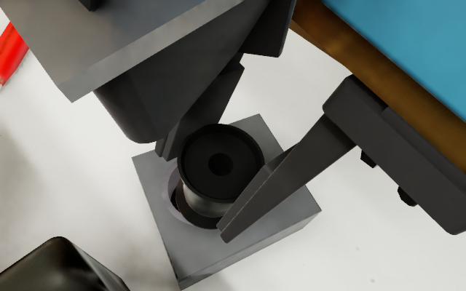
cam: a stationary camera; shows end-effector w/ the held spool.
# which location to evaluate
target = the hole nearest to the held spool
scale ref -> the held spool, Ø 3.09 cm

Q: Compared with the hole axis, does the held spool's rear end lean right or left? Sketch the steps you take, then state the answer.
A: Lower end at (210, 194)
30 mm back along its center line: (220, 165)
If it were straight, that would be at (215, 163)
The difference has a component of 5.4 px right
At about 2.77 px/mm, that's 5.4 / 2.77 = 1.9 mm
Its rear end leans asin(1.9 / 30) = 4° that way, so its lower end points left
Answer: right
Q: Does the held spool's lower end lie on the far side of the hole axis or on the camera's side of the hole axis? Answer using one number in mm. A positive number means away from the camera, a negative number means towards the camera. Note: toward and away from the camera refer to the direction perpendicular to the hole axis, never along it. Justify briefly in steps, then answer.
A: Lower end at (210, 194), hole at (202, 186)
Gap along the axis ≈ 4.8 mm
Pushed straight in, it lands at (210, 198)
Its miss has a component of 11.3 px towards the camera
Scale that way ≈ 2.02 px/mm
Offset = 11.3 / 2.02 = 5.6 mm
Answer: -5.6
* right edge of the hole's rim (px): (235, 189)
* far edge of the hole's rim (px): (205, 157)
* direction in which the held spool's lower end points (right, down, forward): [-0.18, 0.49, 0.85]
